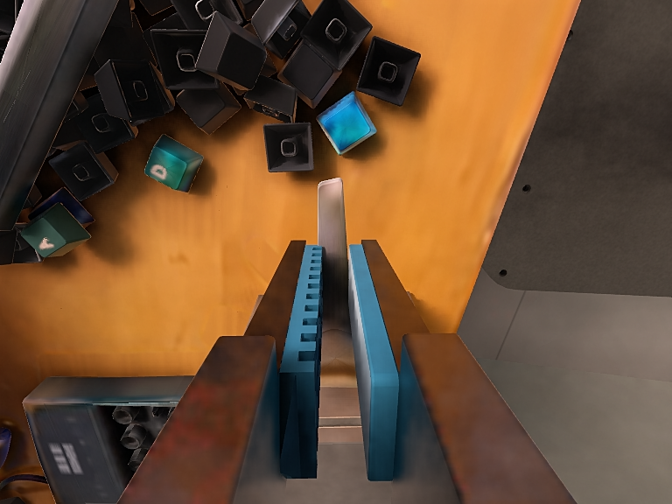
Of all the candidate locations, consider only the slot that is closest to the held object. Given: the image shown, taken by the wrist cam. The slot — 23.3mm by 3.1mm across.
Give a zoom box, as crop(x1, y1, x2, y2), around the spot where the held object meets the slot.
crop(110, 94, 520, 504)
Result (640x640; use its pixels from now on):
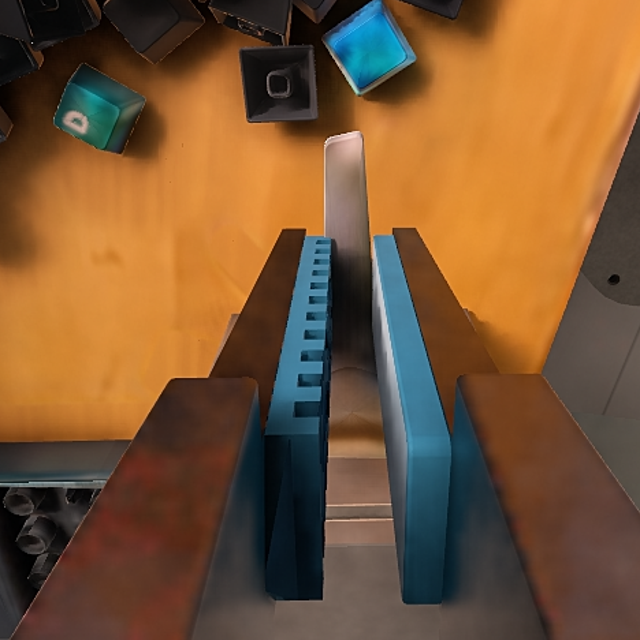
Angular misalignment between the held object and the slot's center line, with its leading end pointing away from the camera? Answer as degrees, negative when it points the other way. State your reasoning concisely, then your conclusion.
If it were straight, the held object would be seen about 45° from end-on
It's seen about 44° from end-on
Its tail end leans 45 - 44 = 1° closer to the camera, so its leading end points farther from the camera
So: 1
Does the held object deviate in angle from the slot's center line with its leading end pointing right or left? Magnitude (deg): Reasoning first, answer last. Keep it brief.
Leading end at [354, 456]
50 mm back along its center line: [349, 200]
If it were straight, that would be at [345, 198]
The difference has a component of 4.2 px right
At about 6.87 px/mm, that's 4.2 / 6.87 = 0.6 mm
Its tail end leans asin(0.6 / 50) = 1° that way, so its leading end points left
So: 1° left
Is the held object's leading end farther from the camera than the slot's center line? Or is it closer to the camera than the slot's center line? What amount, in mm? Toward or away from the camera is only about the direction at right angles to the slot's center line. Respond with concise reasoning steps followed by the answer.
Leading end at [354, 456], slot at [354, 512]
Gap along the axis ≈ 12.4 mm
Pushed straight in, it lands at [355, 505]
Its miss has a component of 6.6 px farther from the camera
Scale that way ≈ 4.37 px/mm
Offset = 6.6 / 4.37 = 1.5 mm
So: 1.5 mm farther
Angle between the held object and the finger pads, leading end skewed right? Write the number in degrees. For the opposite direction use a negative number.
1
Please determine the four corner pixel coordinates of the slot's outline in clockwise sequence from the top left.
[293, 506], [415, 504], [416, 518], [292, 520]
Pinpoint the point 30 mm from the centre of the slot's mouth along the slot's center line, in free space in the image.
[349, 384]
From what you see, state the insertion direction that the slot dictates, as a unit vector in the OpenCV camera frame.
[0.03, 0.91, 0.41]
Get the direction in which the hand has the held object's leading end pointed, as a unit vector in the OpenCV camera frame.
[0.01, 0.90, 0.43]
